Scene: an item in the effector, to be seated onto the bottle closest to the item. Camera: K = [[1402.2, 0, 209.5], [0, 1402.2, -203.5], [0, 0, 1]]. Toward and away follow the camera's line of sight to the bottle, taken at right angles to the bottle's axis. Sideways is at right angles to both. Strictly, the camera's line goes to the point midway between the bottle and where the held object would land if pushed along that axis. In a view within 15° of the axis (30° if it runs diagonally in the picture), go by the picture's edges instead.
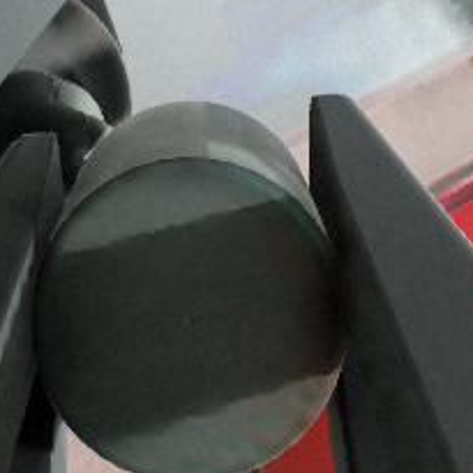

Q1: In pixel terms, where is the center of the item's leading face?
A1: (190, 223)
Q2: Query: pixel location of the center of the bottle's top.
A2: (81, 160)
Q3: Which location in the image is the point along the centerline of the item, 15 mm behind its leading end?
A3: (190, 269)
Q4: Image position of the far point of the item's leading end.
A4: (293, 291)
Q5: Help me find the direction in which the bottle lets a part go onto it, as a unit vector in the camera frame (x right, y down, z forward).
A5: [-0.39, 0.06, 0.92]
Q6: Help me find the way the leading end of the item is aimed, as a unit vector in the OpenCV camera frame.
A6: [-0.01, 0.08, 1.00]
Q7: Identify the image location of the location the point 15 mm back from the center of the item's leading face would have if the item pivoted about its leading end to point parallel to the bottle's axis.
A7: (266, 266)
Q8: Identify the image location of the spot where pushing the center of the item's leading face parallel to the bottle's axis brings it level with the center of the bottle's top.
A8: (85, 163)
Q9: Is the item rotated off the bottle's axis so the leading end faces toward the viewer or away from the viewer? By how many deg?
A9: 20 deg away
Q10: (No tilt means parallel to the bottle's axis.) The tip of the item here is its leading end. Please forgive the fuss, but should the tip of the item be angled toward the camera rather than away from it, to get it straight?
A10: Yes
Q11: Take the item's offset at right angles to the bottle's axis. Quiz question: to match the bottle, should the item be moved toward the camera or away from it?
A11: Toward it
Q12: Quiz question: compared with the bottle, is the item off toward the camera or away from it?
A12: Away from it
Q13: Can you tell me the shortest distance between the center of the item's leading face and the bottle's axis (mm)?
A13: 1
